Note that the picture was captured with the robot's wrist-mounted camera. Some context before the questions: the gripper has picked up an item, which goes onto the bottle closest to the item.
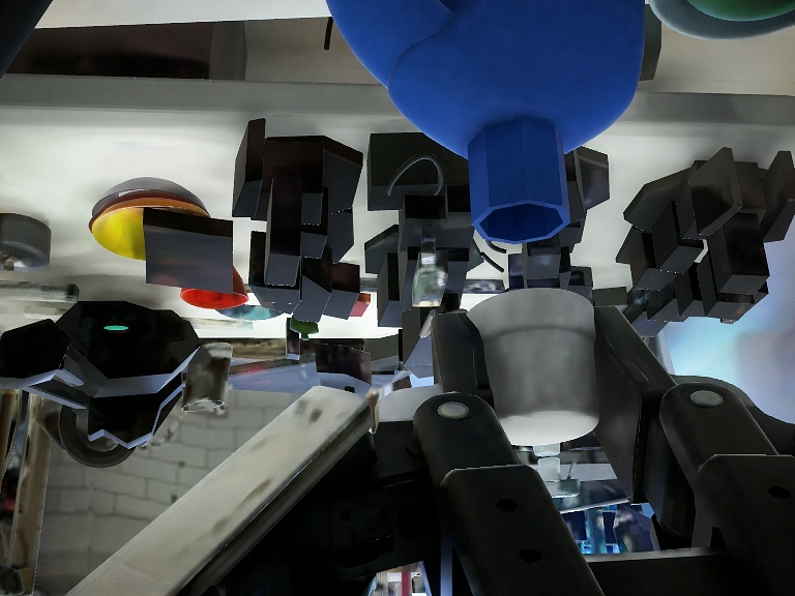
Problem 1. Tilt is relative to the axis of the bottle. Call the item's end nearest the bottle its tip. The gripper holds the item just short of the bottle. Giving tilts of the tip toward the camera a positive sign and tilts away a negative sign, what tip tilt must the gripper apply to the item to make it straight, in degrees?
+5.1°
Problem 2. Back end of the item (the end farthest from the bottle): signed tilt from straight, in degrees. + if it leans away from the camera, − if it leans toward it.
-5.1°
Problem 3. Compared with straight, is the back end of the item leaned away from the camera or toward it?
Toward the camera
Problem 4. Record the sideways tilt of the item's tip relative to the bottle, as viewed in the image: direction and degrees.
Left, 2.1°
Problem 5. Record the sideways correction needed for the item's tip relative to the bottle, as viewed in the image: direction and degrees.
Right, 2.1°
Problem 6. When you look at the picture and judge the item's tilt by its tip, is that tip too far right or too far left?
The tip is too far left.
